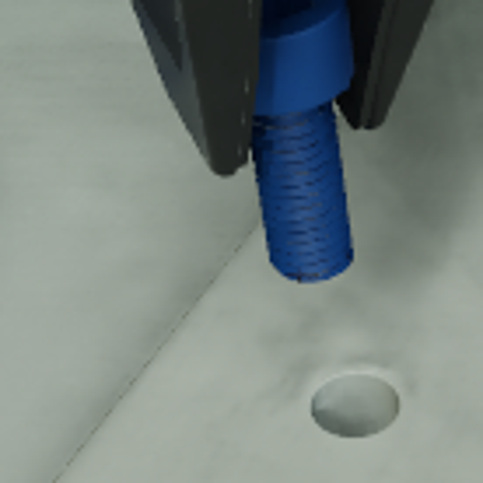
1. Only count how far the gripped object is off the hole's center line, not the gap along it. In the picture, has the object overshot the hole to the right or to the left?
It has overshot to the left.
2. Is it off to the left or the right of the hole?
left
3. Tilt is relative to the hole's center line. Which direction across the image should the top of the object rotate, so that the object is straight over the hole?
Right
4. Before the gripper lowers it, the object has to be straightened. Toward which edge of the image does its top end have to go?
Right
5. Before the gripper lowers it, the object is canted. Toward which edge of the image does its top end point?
Left
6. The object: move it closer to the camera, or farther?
Closer
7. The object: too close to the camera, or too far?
Too far
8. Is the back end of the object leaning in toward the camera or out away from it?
away
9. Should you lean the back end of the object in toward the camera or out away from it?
toward
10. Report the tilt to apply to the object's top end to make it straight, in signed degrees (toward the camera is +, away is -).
+4°
